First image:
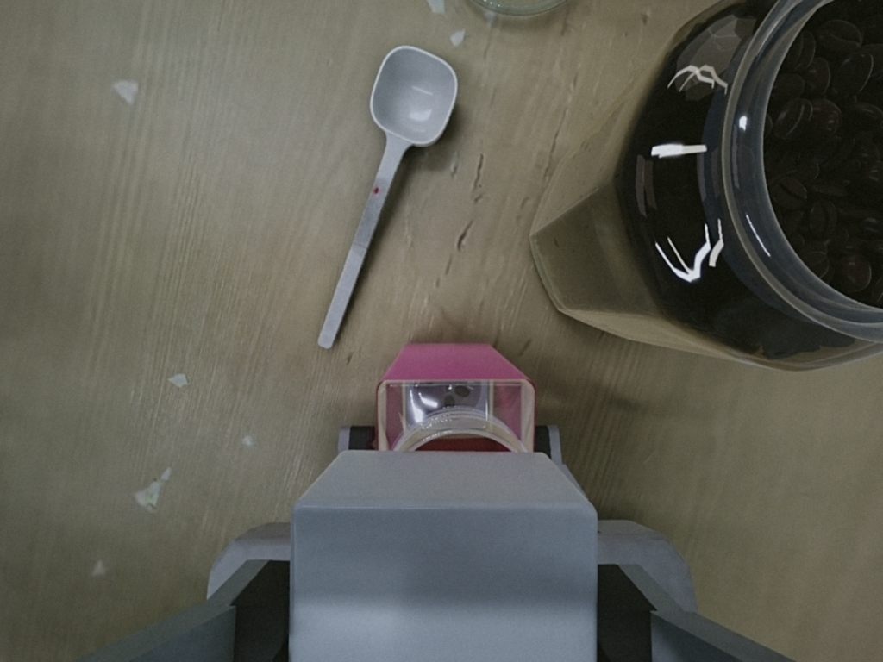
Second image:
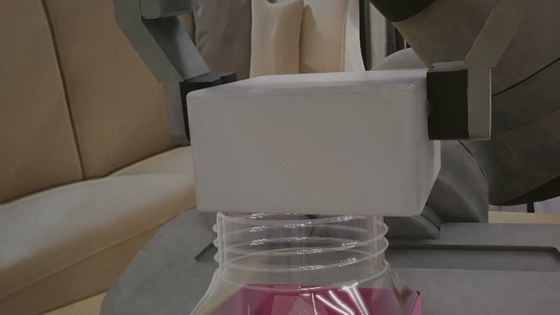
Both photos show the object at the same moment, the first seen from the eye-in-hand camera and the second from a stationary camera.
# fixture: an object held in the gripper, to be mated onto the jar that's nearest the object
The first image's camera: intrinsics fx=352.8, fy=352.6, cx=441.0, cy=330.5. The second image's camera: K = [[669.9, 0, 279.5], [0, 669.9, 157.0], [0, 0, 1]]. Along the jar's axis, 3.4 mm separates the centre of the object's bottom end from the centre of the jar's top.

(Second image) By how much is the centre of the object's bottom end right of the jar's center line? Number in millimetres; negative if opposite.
8.2
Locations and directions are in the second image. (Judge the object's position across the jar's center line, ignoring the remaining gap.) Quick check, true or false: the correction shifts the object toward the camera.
True
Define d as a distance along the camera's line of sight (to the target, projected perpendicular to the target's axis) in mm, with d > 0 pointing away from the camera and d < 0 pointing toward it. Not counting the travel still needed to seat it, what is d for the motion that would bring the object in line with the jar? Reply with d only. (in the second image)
-9.7
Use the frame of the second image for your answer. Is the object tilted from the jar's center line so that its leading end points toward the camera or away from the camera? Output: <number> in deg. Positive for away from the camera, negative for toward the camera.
6
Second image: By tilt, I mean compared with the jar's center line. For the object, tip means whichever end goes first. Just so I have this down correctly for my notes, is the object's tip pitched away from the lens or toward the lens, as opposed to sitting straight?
Away
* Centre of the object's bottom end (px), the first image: [442, 557]
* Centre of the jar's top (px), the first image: [462, 507]
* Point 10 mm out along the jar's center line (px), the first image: [465, 531]
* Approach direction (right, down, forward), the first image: [-0.01, -0.09, 1.00]
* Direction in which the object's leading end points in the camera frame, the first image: [0.00, 0.01, 1.00]
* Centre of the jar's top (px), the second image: [299, 206]
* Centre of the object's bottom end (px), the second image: [329, 187]
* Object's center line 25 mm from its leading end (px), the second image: [324, 96]
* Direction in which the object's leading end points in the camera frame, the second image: [0.06, 0.98, 0.18]
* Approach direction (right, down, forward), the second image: [0.05, 1.00, 0.08]
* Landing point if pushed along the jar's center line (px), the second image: [329, 200]
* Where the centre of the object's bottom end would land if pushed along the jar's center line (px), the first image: [442, 547]
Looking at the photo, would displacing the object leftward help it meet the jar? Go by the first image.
No
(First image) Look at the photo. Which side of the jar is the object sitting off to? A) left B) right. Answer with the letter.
A
